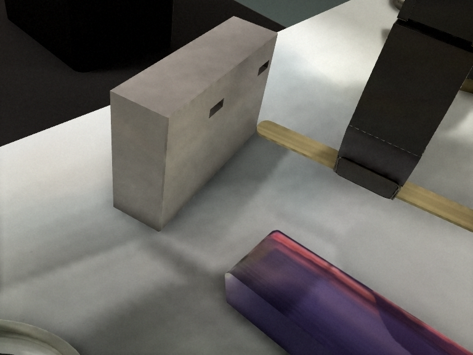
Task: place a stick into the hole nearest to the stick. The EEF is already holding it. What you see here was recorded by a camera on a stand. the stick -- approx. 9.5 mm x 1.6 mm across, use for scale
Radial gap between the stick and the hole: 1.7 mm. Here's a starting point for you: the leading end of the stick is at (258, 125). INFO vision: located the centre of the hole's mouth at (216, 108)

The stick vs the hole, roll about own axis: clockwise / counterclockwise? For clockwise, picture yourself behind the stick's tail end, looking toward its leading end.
Counterclockwise
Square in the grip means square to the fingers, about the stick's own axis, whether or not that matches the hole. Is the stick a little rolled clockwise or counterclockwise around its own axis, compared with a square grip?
Counterclockwise
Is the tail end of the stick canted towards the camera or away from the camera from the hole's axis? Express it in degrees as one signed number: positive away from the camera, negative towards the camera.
-1.2
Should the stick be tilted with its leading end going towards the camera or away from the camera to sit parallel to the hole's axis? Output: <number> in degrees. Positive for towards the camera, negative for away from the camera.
1.2
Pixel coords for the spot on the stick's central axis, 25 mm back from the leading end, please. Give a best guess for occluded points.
(307, 147)
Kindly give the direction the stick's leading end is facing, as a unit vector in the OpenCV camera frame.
[-0.86, -0.42, 0.28]
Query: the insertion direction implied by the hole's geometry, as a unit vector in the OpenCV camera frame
[-0.87, -0.42, 0.26]
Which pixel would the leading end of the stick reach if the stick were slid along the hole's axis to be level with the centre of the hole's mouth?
(218, 107)
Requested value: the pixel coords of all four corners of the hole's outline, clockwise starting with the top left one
(210, 109), (224, 97), (222, 106), (208, 118)
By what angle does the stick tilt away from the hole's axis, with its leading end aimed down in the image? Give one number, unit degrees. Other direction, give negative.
0.1
